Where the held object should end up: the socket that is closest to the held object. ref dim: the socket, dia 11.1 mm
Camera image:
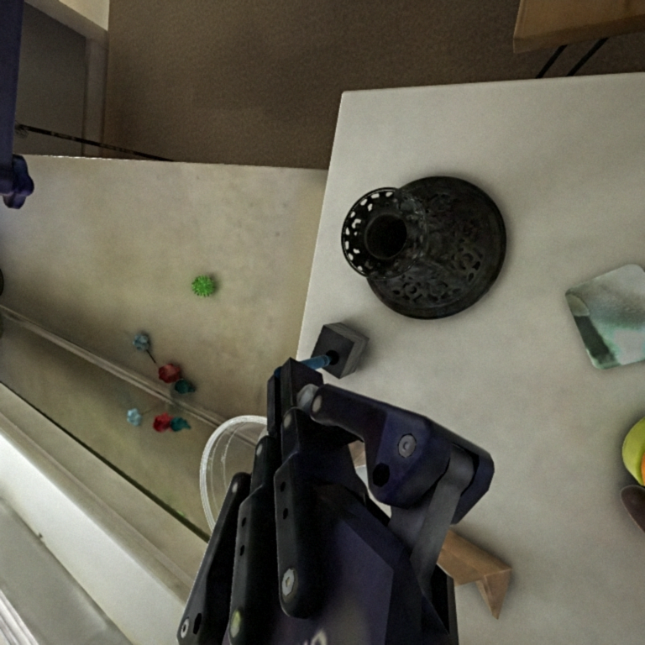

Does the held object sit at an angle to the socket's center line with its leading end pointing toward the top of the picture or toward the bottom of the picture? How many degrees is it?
0°
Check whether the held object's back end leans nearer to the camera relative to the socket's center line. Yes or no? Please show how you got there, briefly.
Leading end at (329,358)
50 mm back along its center line: (303,367)
If it were straight, that would be at (289,372)
The difference has a component of 13.6 px nearer to the camera
At about 1.38 px/mm, that's 13.6 / 1.38 = 9.9 mm
Its back end leans asin(9.9 / 50) = 11° that way, so its leading end points further from the camera
Final answer: Yes
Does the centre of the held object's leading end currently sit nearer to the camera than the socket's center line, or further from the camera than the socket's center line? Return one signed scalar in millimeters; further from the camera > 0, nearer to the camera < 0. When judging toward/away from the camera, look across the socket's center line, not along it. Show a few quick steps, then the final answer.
Leading end at (329,358), socket at (332,357)
Gap along the axis ≈ 0.5 mm
Pushed straight in, it lands at (330,358)
Its miss has a component of 2.1 px further from the camera
Scale that way ≈ 1.21 px/mm
Offset = 2.1 / 1.21 = 1.7 mm
Final answer: 1.7
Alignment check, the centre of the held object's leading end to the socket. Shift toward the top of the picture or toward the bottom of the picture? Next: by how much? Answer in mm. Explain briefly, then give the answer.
Leading end at (329,358), socket at (332,357)
Gap along the axis ≈ 0.5 mm
Pushed straight in, it lands at (330,358)
Its miss has a component of 0.5 px toward the bottom of the picture
Scale that way ≈ 1.4 px/mm
Offset = 0.5 / 1.4 = 0.4 mm
Final answer: 0.4 mm up
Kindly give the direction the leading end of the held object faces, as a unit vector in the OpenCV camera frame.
[0.33, 0.00, 0.94]
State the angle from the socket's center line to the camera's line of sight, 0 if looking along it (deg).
30
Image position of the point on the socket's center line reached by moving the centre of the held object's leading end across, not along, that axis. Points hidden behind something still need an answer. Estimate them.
(331,357)
